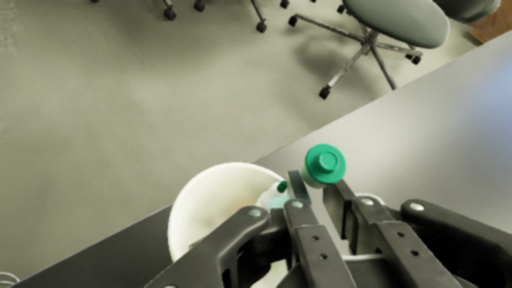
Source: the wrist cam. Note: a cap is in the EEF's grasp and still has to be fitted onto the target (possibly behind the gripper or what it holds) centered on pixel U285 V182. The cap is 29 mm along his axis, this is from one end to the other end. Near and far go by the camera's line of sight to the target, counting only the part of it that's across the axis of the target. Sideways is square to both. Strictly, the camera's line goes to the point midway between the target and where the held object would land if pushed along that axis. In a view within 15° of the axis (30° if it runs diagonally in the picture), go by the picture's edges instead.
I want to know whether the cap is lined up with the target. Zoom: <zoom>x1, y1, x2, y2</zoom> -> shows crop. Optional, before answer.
<zoom>260, 130, 360, 230</zoom>
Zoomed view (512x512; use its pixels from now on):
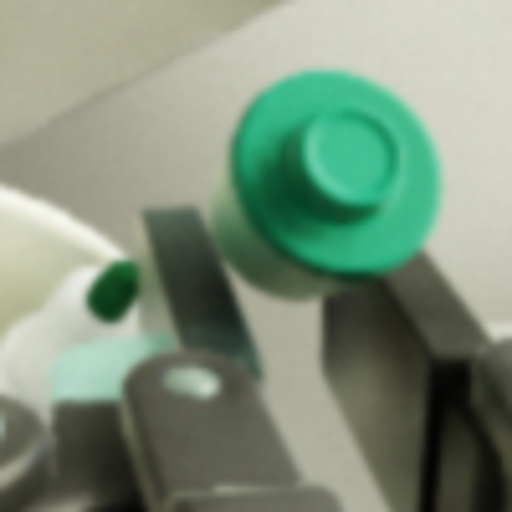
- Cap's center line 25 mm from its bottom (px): [342, 157]
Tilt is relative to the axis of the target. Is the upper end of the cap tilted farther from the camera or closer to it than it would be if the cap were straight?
closer
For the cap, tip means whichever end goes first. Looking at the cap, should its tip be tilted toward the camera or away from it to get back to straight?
toward
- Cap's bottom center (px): [287, 222]
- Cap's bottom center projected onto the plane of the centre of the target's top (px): [216, 305]
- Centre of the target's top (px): [128, 270]
